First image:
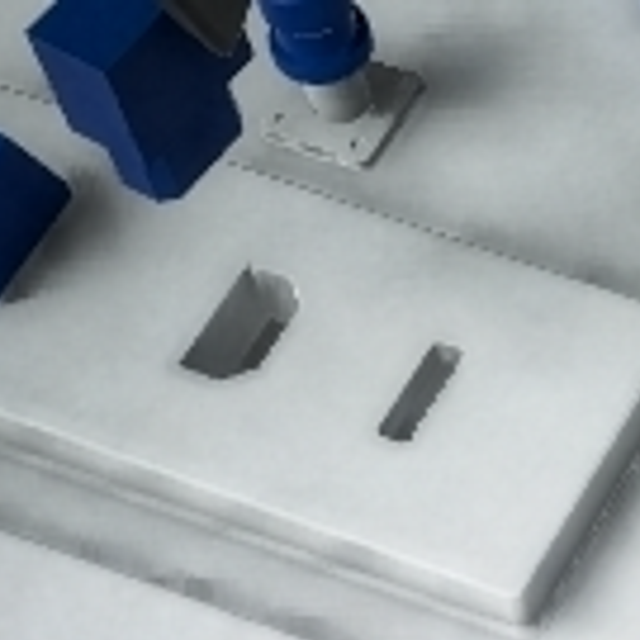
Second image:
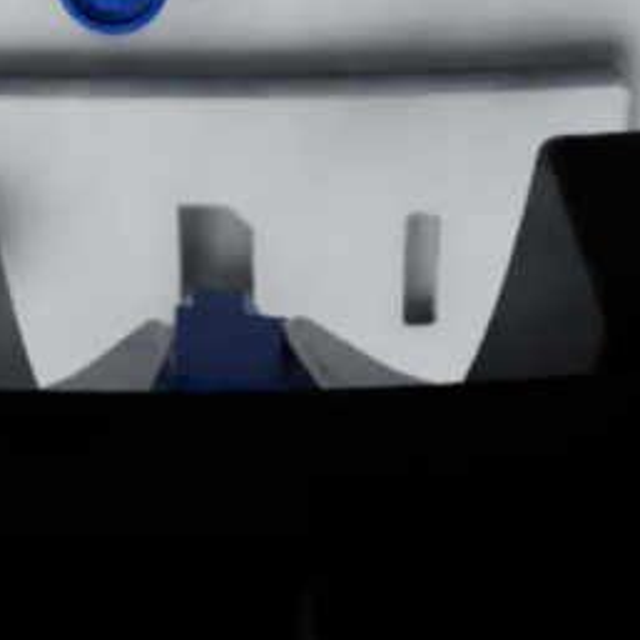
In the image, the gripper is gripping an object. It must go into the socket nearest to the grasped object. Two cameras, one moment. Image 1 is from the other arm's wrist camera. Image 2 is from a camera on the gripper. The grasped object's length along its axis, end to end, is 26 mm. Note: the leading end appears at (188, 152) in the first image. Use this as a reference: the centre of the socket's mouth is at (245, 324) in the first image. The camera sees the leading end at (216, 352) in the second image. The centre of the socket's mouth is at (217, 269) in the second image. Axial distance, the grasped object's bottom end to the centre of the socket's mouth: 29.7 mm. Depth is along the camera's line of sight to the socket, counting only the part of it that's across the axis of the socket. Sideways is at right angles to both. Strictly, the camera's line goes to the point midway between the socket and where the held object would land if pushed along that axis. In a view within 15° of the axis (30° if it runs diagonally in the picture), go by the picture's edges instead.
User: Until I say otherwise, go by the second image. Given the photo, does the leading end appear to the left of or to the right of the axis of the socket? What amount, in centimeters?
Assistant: left, 0.02 cm
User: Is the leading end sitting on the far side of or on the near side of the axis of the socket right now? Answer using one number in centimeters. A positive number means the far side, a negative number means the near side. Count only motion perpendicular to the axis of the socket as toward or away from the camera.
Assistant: -0.24
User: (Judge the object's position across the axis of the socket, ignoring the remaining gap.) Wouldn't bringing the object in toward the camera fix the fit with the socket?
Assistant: No
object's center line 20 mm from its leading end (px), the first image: (138, 32)
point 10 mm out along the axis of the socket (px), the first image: (224, 274)
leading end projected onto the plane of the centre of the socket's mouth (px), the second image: (215, 252)
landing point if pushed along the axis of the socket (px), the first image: (253, 311)
